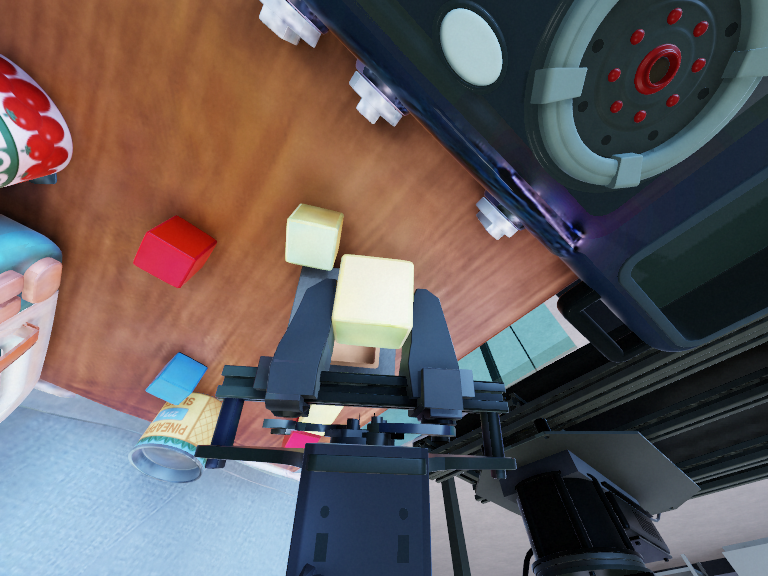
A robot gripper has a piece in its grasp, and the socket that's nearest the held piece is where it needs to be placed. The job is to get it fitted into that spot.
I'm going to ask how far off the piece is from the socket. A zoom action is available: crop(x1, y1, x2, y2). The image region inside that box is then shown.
crop(300, 250, 450, 400)
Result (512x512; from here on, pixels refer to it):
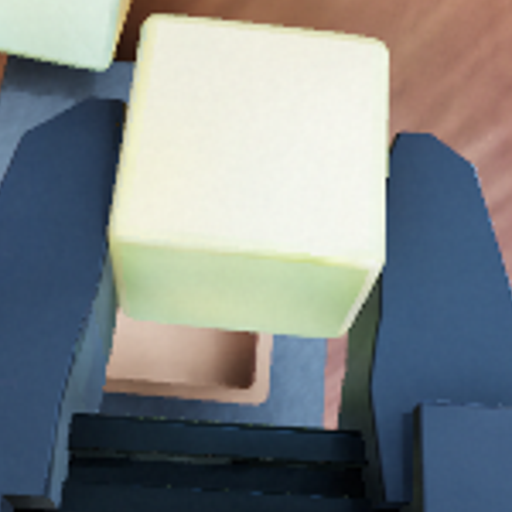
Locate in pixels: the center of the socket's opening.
(167, 288)
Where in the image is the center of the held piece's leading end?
(242, 228)
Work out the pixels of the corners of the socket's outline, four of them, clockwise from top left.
(86, 194), (268, 211), (254, 390), (54, 372)
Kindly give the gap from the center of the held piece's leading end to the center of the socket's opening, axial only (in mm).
38.3
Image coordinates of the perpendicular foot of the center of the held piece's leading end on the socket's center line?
(163, 194)
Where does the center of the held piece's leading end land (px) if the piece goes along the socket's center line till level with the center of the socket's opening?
(230, 316)
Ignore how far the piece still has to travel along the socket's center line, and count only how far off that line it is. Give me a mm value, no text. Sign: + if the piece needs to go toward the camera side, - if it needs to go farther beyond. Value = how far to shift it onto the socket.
-4.7
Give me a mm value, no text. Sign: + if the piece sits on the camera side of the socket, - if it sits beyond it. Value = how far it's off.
4.7
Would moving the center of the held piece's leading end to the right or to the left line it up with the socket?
left
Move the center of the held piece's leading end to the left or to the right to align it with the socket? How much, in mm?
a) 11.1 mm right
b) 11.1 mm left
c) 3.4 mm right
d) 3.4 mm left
b
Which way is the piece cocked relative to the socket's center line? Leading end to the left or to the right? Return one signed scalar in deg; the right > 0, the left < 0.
0.1
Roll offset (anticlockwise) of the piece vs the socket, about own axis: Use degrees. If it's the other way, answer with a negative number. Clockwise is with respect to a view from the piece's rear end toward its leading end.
0.0
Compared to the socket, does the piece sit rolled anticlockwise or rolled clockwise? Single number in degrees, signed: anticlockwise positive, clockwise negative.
0.0
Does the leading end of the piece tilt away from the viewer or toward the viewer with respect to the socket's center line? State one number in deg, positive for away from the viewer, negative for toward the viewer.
0.7
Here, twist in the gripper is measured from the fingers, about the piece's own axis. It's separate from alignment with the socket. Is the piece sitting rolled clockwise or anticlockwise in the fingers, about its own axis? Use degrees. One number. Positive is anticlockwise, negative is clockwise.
-1.5
